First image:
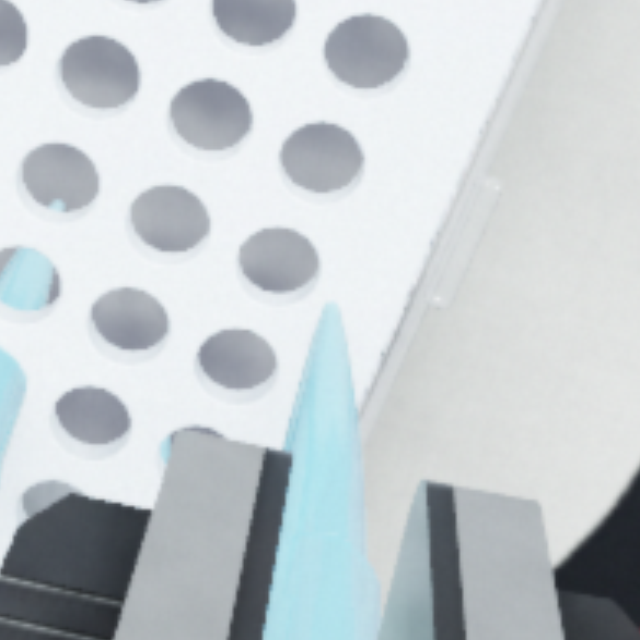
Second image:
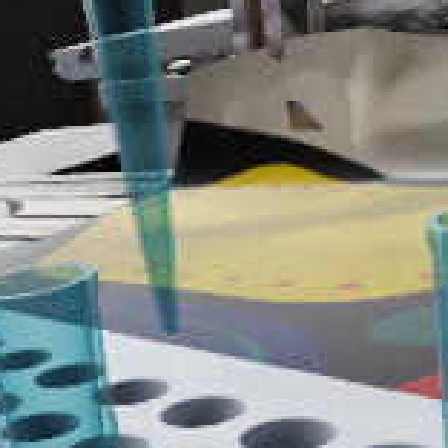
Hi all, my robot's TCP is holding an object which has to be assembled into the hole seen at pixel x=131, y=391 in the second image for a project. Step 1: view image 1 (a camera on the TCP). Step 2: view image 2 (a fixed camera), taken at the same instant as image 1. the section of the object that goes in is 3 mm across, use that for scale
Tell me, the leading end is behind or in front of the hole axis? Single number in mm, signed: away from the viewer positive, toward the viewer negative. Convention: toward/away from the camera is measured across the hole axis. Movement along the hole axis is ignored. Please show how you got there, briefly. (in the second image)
The second image: leading end at (171, 335), hole at (131, 391)
The first image: leading end at (331, 309), hole at (277, 268)
Let g be the gap along the axis, d the offset away from the second image's camera, and s the offset to the right in the second image
s ≈ 4.7 mm
In the second image it looks 4.8 mm out along the axis: 0.95 g + 0.32 d - 0.01 s = 4.8
In the first image it looks 5.2 mm across the axis (right is positive): 0.77 d + 0.64 s = 5.2
Solving: g = 4.1 mm, d = 2.8 mm
Answer: 2.8
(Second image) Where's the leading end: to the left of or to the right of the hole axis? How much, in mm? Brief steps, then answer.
Leading end at (171, 335), hole at (131, 391)
Gap along the axis ≈ 4.1 mm
Pushed straight in, it lands at (177, 374)
Its miss has a component of 48.7 px to the right
Scale that way ≈ 10.4 px/mm
Offset = 48.7 / 10.4 = 4.7 mm
Answer: 4.7 mm right
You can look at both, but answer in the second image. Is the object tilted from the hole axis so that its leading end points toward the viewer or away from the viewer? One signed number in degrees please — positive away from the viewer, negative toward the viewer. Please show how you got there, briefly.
If it were straight, the object would be seen about 74° from end-on
It's seen about 73° from end-on
Its back end leans 74 - 73 = 1° toward the viewer, so its leading end points away from the viewer
Answer: 1
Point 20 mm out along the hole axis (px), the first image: (267, 350)
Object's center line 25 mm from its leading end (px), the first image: (323, 422)
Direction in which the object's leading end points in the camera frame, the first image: [0.01, -0.35, 0.94]
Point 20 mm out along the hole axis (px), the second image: (97, 188)
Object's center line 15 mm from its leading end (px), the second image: (147, 184)
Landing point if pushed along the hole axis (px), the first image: (332, 293)
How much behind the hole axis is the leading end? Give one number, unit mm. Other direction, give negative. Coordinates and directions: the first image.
2.0
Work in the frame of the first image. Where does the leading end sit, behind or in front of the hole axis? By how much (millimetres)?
2.0 mm behind
